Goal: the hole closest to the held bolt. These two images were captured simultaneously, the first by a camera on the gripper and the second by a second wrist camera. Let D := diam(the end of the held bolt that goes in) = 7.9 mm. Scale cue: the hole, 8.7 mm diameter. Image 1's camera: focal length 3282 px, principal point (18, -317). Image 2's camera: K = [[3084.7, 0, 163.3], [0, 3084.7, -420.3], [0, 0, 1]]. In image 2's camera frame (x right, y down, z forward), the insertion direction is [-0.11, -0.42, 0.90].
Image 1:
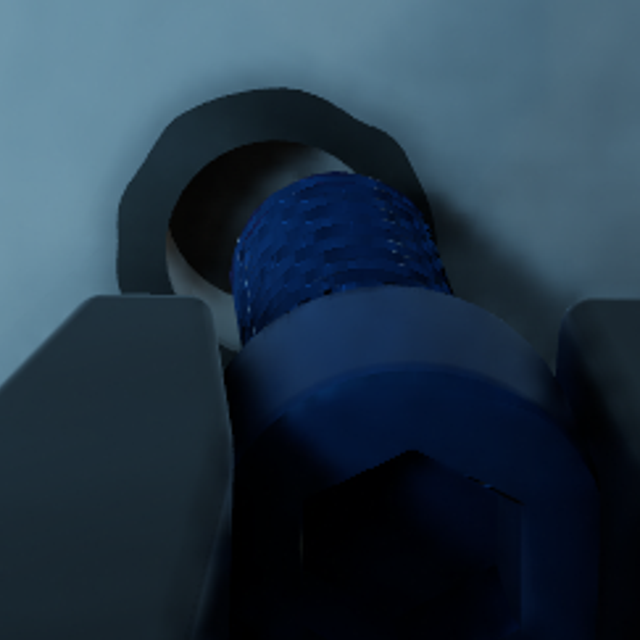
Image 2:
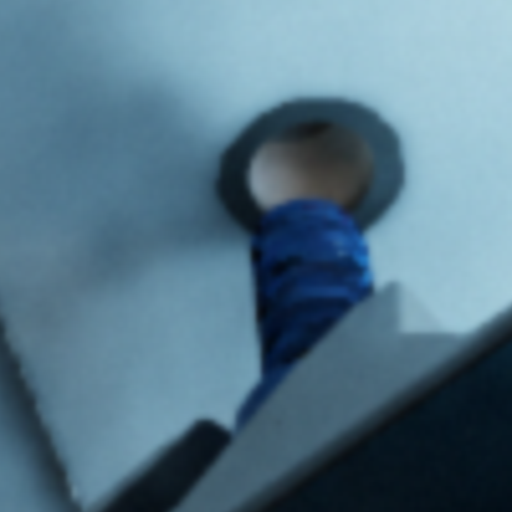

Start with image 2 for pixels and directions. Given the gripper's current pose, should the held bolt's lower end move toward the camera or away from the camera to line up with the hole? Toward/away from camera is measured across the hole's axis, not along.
toward
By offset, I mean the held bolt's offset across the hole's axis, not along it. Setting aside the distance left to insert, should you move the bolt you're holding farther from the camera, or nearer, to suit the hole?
Nearer
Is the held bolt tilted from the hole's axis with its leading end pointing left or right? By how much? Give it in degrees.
4.2 degrees right
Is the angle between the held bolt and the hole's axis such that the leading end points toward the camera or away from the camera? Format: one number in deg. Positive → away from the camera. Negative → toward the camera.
4.1
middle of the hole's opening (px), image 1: (276, 250)
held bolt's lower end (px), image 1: (334, 268)
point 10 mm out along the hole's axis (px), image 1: (285, 309)
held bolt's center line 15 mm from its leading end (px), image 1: (370, 410)
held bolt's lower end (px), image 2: (308, 246)
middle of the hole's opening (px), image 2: (312, 173)
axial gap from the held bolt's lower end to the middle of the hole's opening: 5.7 mm
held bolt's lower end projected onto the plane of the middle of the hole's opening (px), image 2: (295, 195)
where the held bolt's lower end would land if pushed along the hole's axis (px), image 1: (326, 236)
